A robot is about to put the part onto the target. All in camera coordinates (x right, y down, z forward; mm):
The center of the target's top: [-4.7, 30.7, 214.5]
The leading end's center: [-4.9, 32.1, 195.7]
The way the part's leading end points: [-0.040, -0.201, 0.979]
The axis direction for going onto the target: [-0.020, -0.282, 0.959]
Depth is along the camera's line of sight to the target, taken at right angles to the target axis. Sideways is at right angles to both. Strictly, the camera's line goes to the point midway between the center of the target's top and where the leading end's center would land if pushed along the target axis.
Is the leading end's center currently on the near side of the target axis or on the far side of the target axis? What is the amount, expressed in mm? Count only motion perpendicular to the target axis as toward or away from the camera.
near side, 3.9 mm
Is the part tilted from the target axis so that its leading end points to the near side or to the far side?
far side
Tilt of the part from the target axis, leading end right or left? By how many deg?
left, 1 deg
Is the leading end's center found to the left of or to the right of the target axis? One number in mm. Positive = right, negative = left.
-0.6
